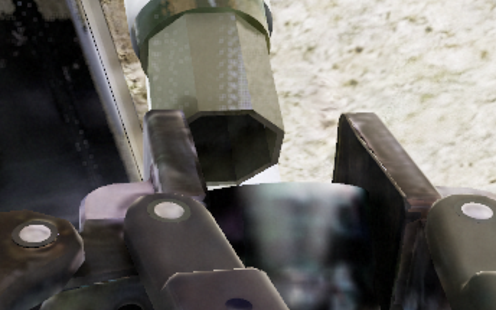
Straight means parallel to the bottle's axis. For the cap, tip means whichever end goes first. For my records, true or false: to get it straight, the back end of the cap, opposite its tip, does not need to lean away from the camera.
True
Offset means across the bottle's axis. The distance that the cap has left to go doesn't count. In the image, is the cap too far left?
No
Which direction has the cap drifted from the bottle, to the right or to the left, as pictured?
It has drifted to the right.
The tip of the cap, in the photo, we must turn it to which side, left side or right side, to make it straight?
left
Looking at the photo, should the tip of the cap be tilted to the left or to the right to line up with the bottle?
To the left.
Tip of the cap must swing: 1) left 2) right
1
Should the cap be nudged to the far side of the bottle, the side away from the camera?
Yes
